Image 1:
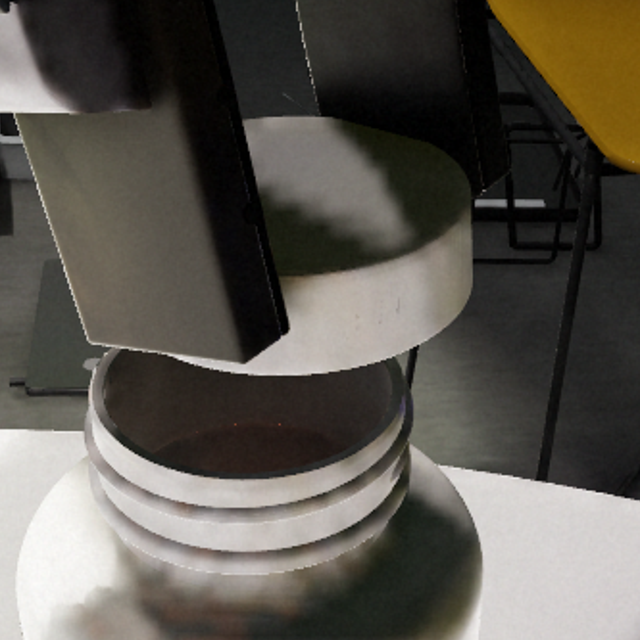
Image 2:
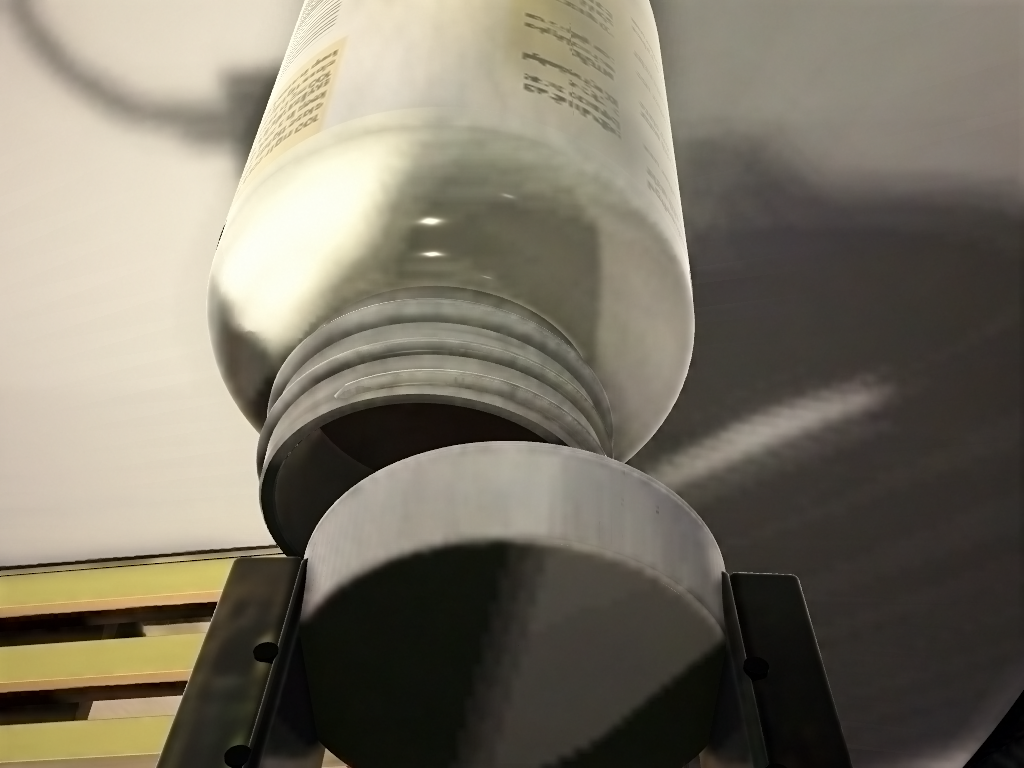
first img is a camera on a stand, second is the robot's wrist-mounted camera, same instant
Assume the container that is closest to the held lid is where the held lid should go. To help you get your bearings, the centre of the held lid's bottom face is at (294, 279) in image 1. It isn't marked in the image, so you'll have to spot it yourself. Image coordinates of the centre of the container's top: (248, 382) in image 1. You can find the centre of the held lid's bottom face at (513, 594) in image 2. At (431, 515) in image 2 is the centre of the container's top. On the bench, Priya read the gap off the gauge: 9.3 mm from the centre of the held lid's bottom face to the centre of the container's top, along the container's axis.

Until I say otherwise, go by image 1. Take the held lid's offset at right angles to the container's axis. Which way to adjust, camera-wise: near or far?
Near.
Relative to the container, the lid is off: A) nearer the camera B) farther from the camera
B
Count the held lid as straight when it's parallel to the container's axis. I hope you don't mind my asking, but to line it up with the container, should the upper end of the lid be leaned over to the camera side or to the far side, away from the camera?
Camera side
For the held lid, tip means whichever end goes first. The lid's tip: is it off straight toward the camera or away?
Toward, by 3°.
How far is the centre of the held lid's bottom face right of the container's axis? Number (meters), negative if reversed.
0.005
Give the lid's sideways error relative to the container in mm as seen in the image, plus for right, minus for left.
+5 mm
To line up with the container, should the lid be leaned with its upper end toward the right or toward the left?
Its upper end should be leaned toward the right.
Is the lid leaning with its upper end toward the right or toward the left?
Its upper end is leaning toward the left.
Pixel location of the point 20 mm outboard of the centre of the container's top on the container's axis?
(243, 225)
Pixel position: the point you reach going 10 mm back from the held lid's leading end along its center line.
(289, 198)
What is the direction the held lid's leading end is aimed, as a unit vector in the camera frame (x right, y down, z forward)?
[-0.02, 0.82, 0.58]
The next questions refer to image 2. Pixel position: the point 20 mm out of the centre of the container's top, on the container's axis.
(413, 688)
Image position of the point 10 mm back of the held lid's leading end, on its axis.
(510, 681)
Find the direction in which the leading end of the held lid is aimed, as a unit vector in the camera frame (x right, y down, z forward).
[0.03, -0.64, 0.77]
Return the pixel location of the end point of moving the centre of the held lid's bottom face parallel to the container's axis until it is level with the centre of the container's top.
(516, 518)
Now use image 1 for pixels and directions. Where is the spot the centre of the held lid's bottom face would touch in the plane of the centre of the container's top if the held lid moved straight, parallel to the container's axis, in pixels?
(294, 347)
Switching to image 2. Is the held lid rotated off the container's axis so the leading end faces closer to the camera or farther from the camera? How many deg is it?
Farther, 4°
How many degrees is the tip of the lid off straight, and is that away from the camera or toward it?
4°, away from the camera
